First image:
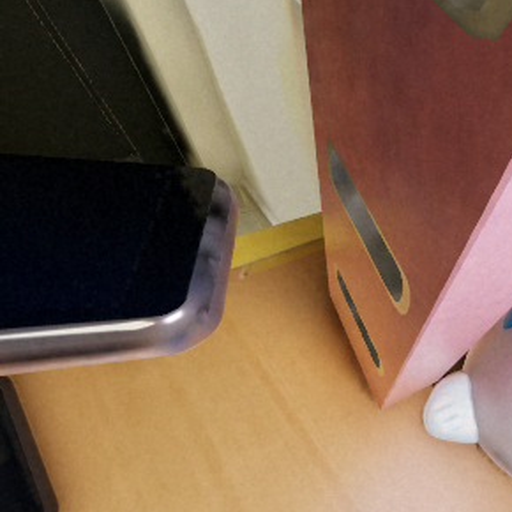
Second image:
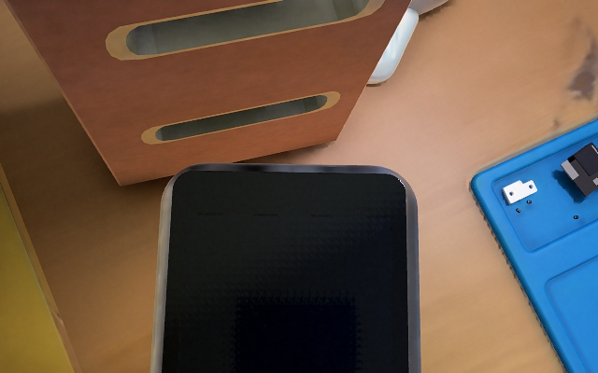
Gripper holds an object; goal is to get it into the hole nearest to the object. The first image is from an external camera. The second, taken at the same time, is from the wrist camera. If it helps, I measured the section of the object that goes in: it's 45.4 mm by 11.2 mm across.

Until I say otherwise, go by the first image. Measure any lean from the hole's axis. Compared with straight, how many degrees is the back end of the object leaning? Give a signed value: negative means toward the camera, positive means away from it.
+11°
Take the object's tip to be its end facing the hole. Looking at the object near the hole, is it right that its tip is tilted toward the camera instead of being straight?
Yes
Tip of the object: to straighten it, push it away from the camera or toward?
Away
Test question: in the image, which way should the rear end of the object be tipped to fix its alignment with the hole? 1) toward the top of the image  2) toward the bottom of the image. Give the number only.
2
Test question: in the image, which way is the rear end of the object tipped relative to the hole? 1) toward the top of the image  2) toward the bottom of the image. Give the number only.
1
